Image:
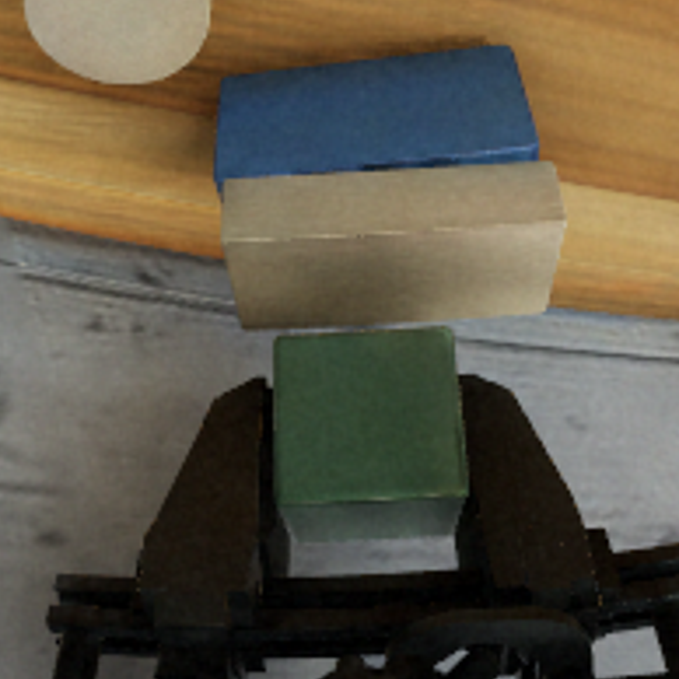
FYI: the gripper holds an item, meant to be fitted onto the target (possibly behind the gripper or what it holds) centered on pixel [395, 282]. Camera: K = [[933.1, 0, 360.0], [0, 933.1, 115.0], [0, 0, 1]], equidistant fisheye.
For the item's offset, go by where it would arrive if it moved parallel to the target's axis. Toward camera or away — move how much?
6.9 mm toward the camera.

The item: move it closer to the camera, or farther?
Closer

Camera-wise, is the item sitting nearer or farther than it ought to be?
farther

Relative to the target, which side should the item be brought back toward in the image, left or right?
Right

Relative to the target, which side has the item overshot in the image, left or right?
Left

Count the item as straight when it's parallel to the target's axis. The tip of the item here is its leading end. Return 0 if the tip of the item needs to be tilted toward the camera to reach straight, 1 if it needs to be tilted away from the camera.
1

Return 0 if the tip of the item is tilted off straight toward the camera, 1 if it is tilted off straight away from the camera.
0
